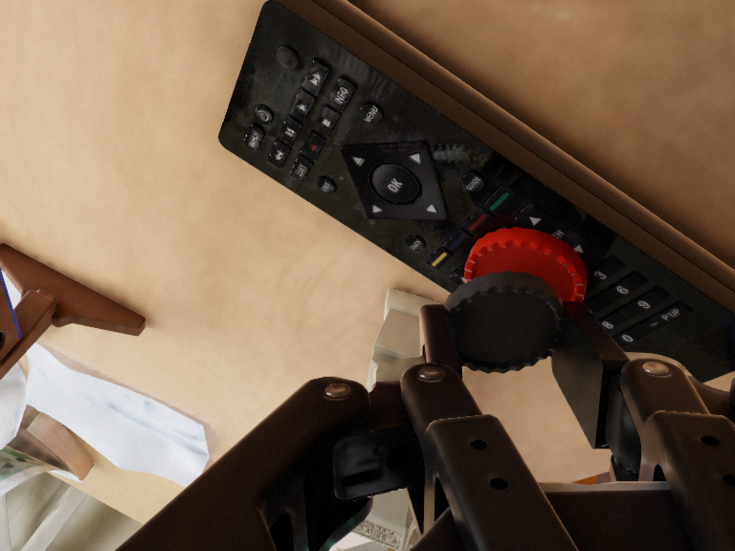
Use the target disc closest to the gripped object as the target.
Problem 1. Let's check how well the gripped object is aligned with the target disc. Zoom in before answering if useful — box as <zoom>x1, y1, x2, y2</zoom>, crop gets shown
<zoom>420, 180, 670, 430</zoom>
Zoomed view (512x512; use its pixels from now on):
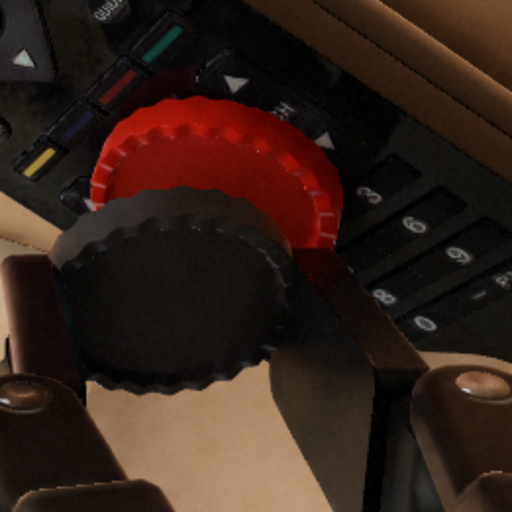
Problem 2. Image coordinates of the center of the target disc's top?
x=208, y=216
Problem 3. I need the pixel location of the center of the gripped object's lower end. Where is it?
x=162, y=278
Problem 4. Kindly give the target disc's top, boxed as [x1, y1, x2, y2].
[89, 126, 335, 296]
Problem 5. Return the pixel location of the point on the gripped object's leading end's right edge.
x=287, y=284
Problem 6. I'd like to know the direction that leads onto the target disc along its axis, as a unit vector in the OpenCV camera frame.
[0.36, -0.71, 0.61]
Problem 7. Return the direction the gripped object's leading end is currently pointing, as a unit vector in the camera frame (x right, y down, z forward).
[0.01, -0.65, 0.76]
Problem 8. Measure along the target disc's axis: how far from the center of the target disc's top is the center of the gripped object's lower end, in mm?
11 mm
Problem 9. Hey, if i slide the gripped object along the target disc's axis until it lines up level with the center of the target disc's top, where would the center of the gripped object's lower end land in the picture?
x=182, y=215
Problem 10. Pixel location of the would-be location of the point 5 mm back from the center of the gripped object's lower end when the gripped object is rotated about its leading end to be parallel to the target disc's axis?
x=154, y=307
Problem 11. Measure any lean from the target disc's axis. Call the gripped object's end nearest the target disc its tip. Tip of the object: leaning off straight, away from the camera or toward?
Away
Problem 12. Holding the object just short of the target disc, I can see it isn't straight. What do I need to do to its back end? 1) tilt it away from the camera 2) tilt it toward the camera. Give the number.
1
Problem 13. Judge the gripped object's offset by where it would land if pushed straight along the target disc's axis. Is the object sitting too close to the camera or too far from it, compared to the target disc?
Too far
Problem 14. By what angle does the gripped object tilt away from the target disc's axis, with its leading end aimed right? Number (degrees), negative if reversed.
-20.1
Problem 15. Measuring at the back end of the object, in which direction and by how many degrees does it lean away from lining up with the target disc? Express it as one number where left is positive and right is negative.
-20.1°
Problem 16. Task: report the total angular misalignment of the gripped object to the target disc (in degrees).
22.1
